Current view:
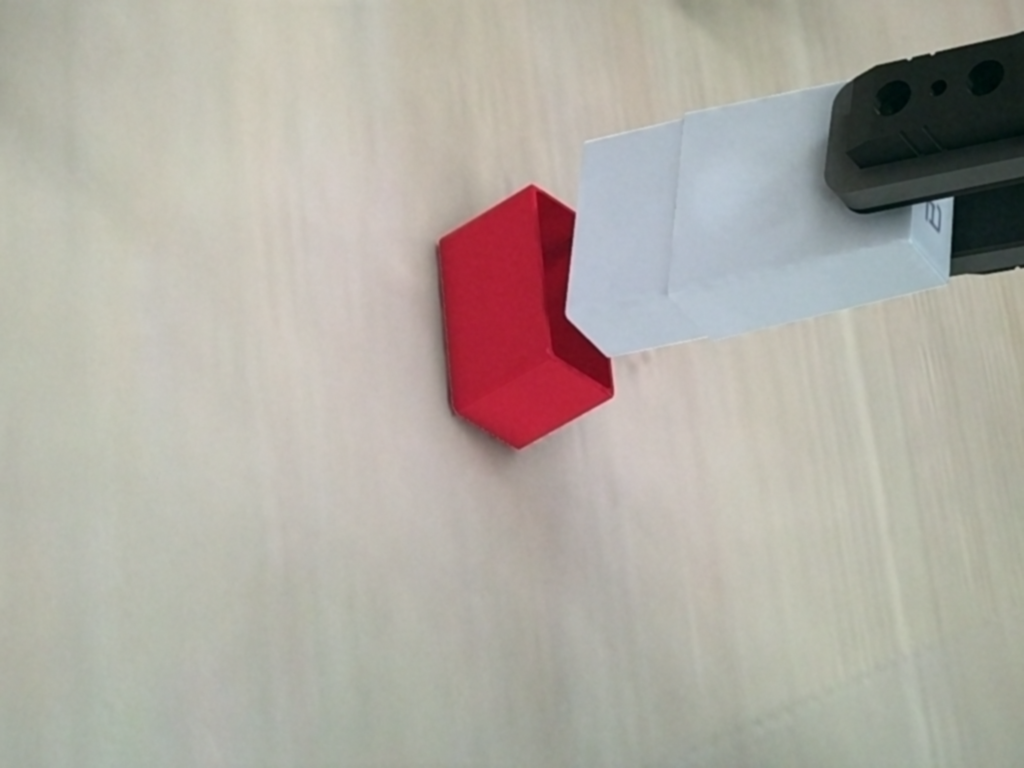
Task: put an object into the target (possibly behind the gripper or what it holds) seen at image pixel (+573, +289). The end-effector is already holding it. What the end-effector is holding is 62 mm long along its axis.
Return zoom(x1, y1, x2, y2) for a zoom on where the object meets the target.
zoom(490, 0, 1000, 510)
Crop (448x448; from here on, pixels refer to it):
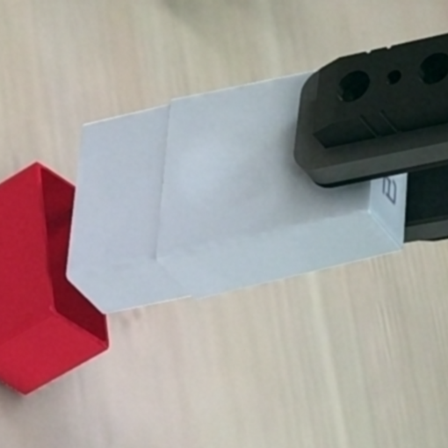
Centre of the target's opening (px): (72, 254)
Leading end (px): (93, 218)
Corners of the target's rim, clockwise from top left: (39, 164), (90, 199), (107, 344), (54, 311)
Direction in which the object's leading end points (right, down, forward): [-0.86, 0.17, 0.48]
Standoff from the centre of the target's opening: 9.6 mm
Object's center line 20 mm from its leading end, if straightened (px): (175, 171)
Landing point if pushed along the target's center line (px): (55, 241)
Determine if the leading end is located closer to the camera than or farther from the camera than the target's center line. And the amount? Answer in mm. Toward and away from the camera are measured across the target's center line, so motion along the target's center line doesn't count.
3.6 mm closer
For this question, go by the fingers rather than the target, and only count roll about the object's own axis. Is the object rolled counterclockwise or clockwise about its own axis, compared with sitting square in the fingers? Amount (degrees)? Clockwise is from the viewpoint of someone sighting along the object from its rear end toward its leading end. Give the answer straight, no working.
0°
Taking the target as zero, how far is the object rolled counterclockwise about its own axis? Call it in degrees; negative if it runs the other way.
-1
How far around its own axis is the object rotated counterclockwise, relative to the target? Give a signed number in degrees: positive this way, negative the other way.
-1
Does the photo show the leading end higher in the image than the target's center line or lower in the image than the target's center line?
Higher
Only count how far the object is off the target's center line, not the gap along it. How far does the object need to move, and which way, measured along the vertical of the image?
3.8 mm toward the bottom
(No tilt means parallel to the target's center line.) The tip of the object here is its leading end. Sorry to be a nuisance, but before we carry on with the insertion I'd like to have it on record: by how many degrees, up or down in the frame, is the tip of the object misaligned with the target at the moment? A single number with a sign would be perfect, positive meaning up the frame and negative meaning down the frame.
+16°
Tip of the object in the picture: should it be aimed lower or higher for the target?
lower
